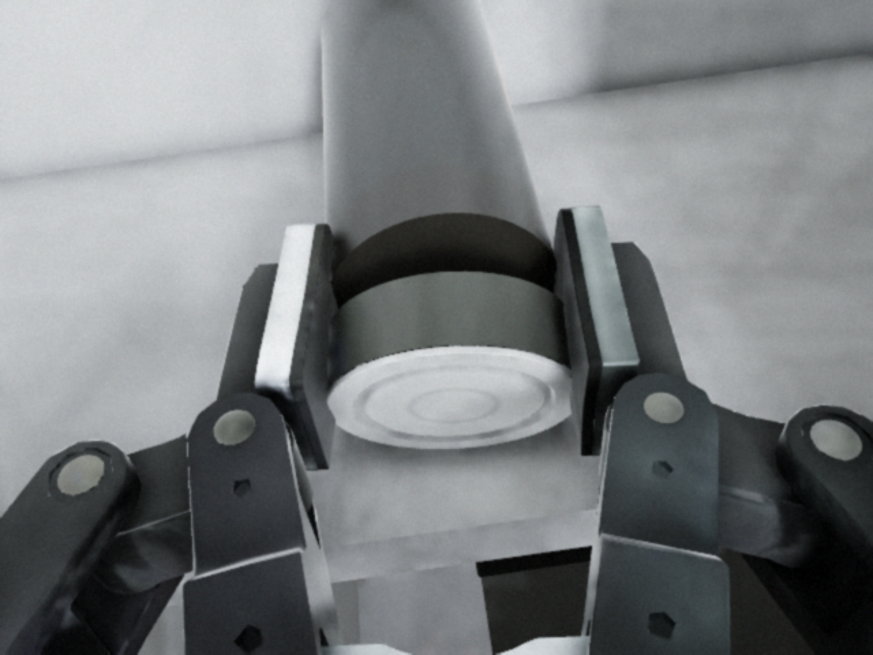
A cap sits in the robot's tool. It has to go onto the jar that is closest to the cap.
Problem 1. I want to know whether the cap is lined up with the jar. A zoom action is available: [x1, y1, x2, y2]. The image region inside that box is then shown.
[230, 70, 710, 550]
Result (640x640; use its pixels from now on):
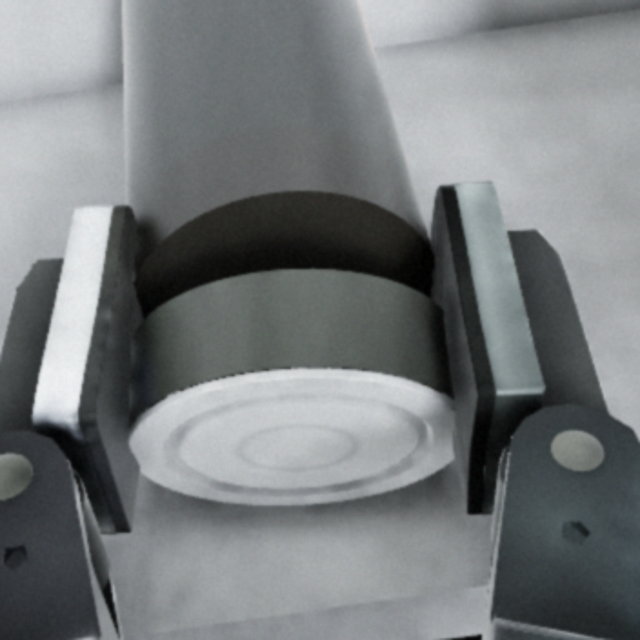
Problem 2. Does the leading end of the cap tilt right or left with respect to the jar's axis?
right
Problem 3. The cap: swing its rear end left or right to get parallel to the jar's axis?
right
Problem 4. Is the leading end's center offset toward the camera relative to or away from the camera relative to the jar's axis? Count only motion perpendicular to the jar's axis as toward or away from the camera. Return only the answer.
away
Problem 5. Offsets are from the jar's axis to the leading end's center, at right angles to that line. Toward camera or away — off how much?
1 mm away from the camera.
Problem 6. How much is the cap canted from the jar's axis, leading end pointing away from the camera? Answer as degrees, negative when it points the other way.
-11
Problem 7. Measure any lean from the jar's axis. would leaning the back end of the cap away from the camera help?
no
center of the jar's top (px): (285, 309)
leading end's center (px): (292, 354)
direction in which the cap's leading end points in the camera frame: [-0.04, -0.88, 0.46]
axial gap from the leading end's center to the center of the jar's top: 7 mm
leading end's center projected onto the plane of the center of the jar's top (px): (286, 312)
